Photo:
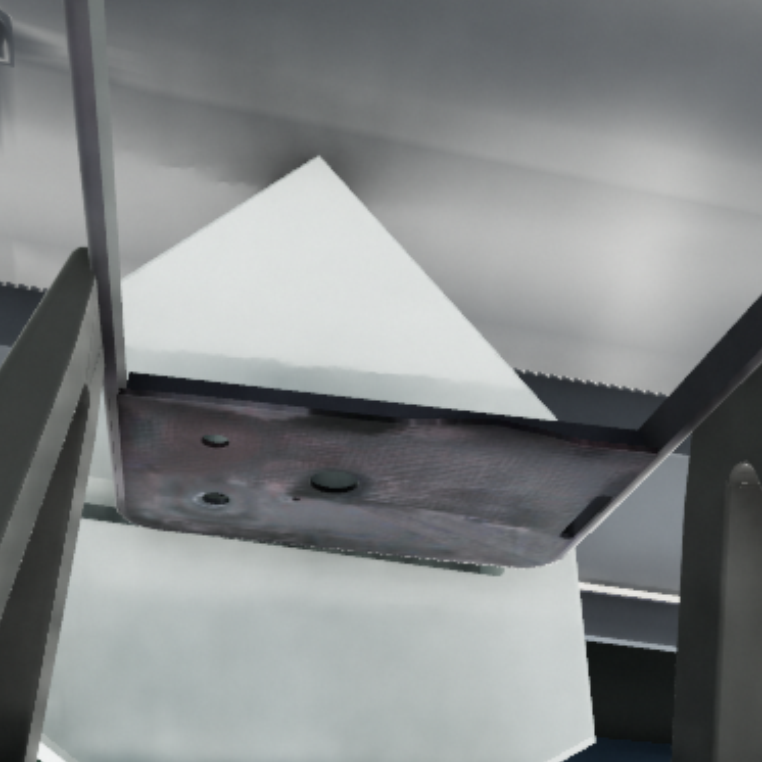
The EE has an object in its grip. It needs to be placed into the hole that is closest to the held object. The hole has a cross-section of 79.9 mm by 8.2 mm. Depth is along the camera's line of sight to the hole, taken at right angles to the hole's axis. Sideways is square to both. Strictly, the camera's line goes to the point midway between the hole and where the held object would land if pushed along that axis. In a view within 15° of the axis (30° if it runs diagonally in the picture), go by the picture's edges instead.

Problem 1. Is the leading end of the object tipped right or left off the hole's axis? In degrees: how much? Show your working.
Leading end at x=337, y=535
50 mm back along its center line: x=397, y=393
If it were straight, that would be at x=427, y=392
The difference has a component of 25.9 px left
At about 7.55 px/mm, that's 25.9 / 7.55 = 3.4 mm
Its back end leans asin(3.4 / 50) = 4° that way, so its leading end points right
Final answer: right, 4°
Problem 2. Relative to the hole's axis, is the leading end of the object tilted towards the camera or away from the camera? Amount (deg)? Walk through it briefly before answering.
Leading end at x=337, y=535
50 mm back along its center line: x=397, y=393
If it were straight, that would be at x=427, y=392
The difference has a component of 14.5 px towards the camera
At about 6.05 px/mm, that's 14.5 / 6.05 = 2.4 mm
Its back end leans asin(2.4 / 50) = 3° that way, so its leading end points away from the camera
Final answer: away, 3°
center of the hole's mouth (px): x=295, y=527
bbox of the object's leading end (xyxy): [139, 498, 531, 569]
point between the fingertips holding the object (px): x=422, y=313
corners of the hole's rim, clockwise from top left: x=79, y=475, x=502, y=536, x=505, y=577, x=70, y=516
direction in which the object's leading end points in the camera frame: [-0.10, 0.51, 0.85]
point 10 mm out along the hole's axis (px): x=307, y=504
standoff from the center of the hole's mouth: 3.9 mm
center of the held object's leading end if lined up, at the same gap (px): x=300, y=518
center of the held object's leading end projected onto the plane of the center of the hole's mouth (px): x=331, y=543
